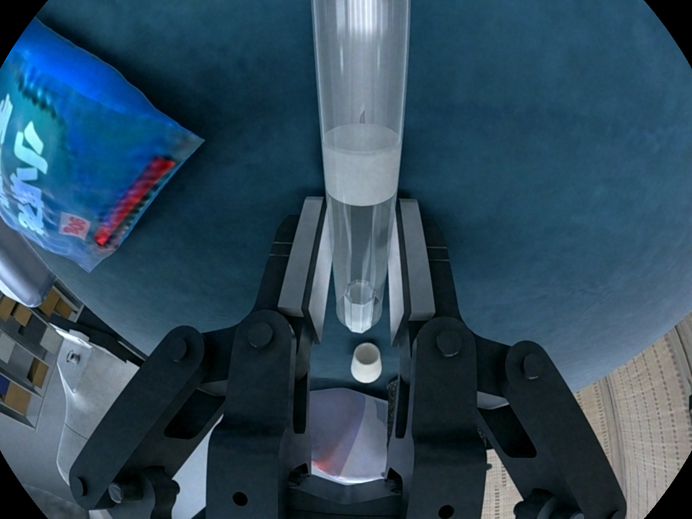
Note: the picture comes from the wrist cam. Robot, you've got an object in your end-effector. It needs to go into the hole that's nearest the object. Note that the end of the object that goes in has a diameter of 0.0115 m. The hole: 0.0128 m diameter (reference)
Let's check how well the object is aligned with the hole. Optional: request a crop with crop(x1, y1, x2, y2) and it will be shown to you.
crop(280, 250, 440, 410)
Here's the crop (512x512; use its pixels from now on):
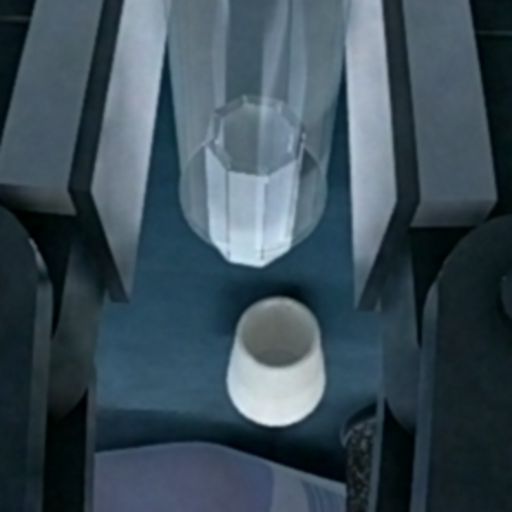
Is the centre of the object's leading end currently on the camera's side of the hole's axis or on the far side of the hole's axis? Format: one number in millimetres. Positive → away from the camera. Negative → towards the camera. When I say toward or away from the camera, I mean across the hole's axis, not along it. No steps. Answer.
2
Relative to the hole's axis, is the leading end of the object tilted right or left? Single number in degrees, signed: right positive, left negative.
-1
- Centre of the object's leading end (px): (252, 228)
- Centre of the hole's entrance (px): (278, 332)
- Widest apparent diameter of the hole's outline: 73 px
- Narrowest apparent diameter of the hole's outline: 66 px
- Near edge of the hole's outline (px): (277, 367)
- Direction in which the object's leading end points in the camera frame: [0.03, 0.66, 0.75]
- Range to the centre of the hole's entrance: 15.6 cm
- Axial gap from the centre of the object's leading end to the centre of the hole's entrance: 34 mm
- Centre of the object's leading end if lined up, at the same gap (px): (281, 243)
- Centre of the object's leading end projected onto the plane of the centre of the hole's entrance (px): (254, 320)
